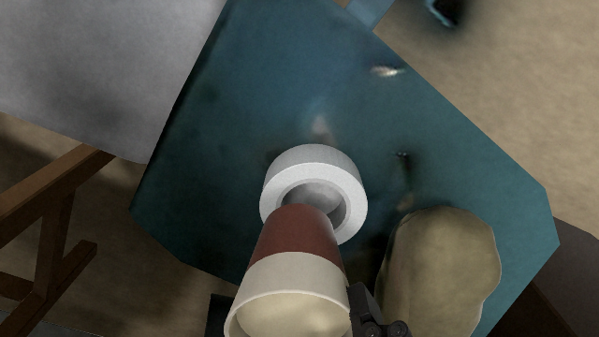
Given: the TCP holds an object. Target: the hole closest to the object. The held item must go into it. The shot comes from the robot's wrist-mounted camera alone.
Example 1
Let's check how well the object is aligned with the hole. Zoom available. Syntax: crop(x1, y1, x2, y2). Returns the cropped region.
crop(180, 57, 460, 337)
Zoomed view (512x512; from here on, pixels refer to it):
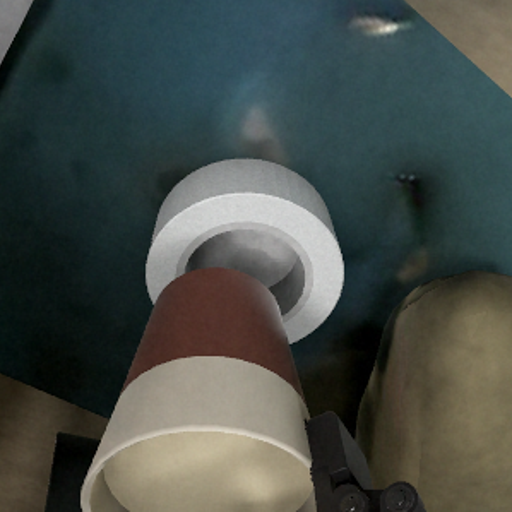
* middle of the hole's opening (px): (244, 280)
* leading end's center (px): (216, 314)
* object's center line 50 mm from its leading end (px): (211, 429)
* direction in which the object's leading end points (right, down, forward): [0.03, -0.47, 0.88]
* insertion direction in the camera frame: [0.02, -0.48, 0.87]
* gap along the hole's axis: 32.5 mm
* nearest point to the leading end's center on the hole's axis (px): (245, 333)

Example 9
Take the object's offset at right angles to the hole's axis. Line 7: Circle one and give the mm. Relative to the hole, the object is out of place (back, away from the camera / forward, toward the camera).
Forward, toward the camera, 9.1 mm

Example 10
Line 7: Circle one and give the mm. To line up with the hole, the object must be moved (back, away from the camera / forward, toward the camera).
Back, away from the camera, 9.1 mm
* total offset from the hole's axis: 14.0 mm
